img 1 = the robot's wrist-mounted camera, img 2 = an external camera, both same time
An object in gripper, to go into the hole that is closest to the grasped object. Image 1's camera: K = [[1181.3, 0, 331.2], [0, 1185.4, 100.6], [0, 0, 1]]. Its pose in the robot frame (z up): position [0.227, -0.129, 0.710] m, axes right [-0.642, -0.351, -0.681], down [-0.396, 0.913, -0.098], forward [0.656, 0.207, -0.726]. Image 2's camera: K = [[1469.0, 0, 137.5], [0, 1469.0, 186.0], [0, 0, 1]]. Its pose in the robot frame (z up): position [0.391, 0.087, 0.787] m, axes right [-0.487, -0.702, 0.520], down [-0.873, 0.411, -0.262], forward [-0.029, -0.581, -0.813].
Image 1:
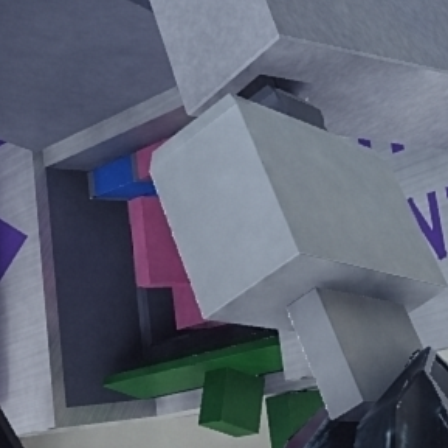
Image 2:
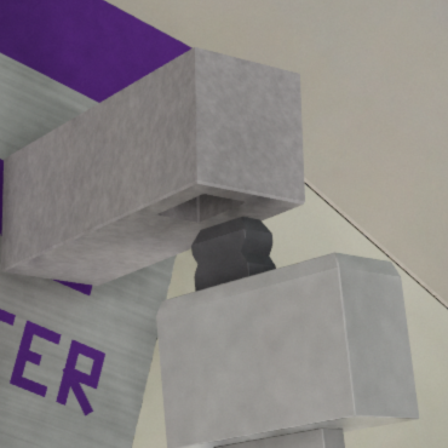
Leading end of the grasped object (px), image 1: (275, 99)
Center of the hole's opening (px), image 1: (274, 95)
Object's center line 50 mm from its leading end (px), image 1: (390, 359)
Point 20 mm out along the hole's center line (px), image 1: (310, 193)
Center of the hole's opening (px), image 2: (201, 208)
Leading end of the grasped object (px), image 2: (229, 224)
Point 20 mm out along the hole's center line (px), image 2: (202, 310)
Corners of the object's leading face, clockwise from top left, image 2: (194, 229), (242, 214), (265, 218), (217, 233)
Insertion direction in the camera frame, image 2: [0.00, -0.95, 0.31]
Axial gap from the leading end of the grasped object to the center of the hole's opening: 3.7 mm
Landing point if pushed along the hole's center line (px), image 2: (229, 205)
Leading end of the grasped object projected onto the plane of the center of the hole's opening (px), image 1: (268, 81)
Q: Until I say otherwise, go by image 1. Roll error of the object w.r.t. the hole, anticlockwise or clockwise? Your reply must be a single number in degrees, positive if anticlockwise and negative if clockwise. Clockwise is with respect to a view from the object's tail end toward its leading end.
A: -11.2
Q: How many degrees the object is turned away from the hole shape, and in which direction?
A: 11.2° clockwise
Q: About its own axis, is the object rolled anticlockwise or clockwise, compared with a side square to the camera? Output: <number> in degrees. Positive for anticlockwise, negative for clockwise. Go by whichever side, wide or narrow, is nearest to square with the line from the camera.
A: 25.4
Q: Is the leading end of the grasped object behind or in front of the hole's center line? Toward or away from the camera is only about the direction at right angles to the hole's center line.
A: In front
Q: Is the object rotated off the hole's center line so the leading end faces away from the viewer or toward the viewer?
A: Away
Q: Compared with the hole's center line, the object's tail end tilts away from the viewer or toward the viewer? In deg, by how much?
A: Toward, 3.5°
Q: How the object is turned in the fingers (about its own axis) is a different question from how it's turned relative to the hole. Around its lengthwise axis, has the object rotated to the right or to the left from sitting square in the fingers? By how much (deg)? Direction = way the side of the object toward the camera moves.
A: Right, 0.5°
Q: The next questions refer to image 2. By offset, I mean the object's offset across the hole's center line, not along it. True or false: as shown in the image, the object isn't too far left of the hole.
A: True
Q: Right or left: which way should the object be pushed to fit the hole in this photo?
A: It should be pushed to the left.
